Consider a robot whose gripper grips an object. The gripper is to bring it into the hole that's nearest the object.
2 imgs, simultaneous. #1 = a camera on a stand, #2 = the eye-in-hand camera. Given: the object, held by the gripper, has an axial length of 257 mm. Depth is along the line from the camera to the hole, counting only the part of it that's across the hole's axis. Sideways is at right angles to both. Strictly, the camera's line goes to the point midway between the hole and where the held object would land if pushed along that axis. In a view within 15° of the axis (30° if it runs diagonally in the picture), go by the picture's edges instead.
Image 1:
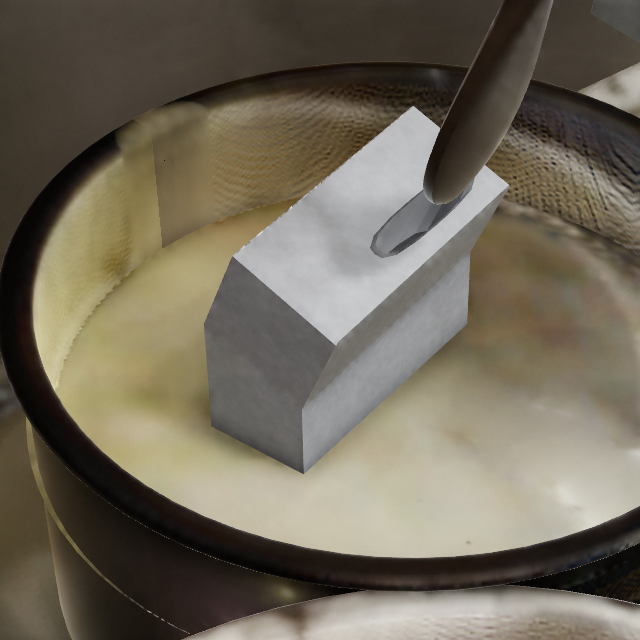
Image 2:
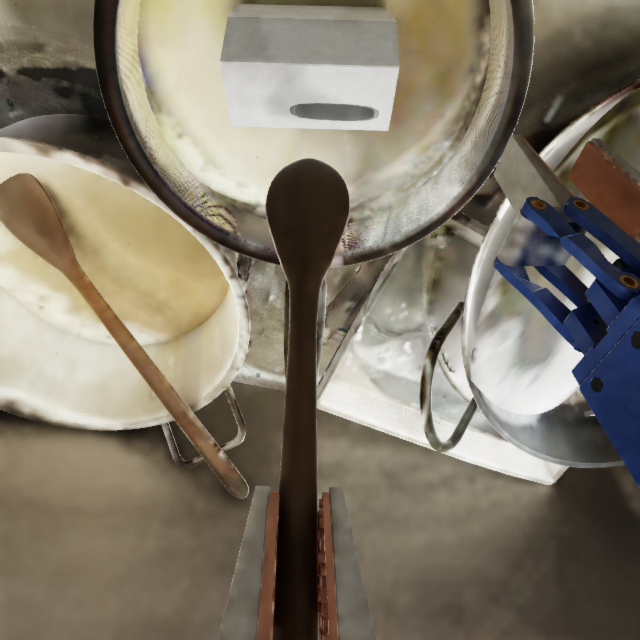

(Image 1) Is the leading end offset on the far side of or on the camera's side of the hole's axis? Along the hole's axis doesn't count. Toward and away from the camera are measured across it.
camera's side
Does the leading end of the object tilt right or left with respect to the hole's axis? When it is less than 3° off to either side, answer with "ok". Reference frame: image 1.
right
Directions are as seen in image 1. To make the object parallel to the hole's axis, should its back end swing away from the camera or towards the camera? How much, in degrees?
towards, 2°
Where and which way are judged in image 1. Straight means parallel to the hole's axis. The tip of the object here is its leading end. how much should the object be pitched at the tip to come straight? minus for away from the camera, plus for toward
-2°
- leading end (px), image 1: [450, 192]
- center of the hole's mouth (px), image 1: [423, 212]
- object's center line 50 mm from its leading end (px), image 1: [507, 56]
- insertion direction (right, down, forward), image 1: [-0.27, 0.53, 0.80]
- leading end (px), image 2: [309, 161]
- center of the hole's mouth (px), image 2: [334, 112]
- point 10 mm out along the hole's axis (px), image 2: [334, 126]
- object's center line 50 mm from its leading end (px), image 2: [307, 239]
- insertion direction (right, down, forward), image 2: [0.02, -0.89, 0.46]
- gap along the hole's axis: 26 mm
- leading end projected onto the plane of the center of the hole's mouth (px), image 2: [311, 122]
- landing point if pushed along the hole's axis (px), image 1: [418, 250]
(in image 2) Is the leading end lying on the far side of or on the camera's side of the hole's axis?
far side
